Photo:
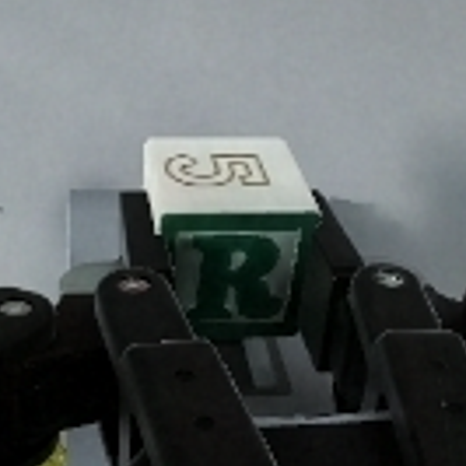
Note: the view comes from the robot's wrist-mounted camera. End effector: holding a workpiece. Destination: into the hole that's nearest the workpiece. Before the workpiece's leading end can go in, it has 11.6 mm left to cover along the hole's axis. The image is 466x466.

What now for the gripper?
Move the workpiece 3 mm left and 2 mm toward the camera. Then slide it straight in.
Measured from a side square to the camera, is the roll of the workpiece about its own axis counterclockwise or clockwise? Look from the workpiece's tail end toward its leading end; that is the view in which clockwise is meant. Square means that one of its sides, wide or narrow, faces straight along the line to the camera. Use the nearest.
Counterclockwise
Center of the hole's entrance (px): (195,340)
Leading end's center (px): (214,295)
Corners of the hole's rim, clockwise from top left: (121,299), (251,299), (278,386), (129,388)
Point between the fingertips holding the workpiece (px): (216,234)
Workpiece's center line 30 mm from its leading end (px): (228,172)
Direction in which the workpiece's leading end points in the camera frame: [0.00, 0.87, 0.50]
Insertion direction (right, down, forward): [-0.03, 0.88, 0.48]
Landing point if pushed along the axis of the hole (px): (208,337)
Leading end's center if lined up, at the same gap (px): (201,298)
